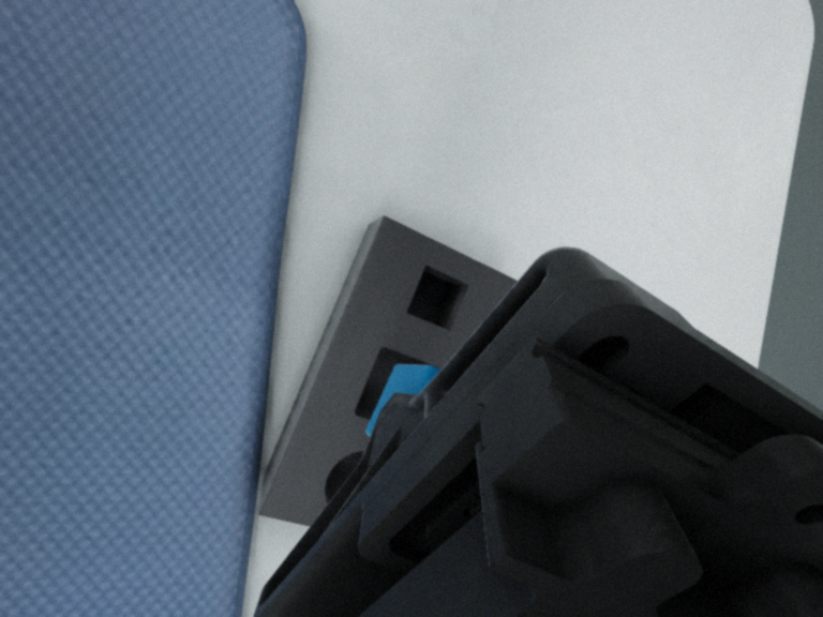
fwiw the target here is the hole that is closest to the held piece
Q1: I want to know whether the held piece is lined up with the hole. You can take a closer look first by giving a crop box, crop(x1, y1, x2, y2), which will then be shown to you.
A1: crop(310, 310, 490, 490)
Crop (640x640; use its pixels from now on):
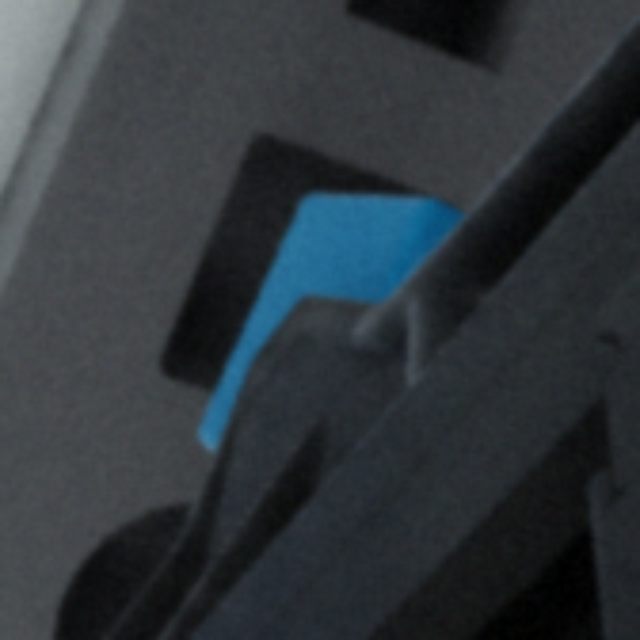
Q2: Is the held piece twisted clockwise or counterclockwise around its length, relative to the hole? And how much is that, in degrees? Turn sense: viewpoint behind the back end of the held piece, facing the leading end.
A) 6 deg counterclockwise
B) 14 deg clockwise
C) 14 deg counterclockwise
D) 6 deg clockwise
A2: D
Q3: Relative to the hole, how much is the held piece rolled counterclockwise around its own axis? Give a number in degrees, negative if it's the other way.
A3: -6
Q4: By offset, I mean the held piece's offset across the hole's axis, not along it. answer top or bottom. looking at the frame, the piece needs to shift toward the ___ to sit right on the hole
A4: bottom
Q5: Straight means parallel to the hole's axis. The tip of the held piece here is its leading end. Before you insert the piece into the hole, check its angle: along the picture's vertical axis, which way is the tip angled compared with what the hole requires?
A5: Down
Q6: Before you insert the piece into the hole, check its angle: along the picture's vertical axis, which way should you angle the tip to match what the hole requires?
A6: Up
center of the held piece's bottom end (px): [367, 366]
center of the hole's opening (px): [322, 291]
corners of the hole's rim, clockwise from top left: [255, 128], [481, 215], [386, 448], [154, 373]
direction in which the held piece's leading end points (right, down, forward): [-0.33, 0.13, 0.93]
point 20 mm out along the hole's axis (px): [361, 332]
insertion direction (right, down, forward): [-0.29, -0.08, 0.95]
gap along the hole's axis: 38.5 mm
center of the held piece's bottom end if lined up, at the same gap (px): [403, 377]
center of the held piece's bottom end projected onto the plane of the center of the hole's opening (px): [291, 282]
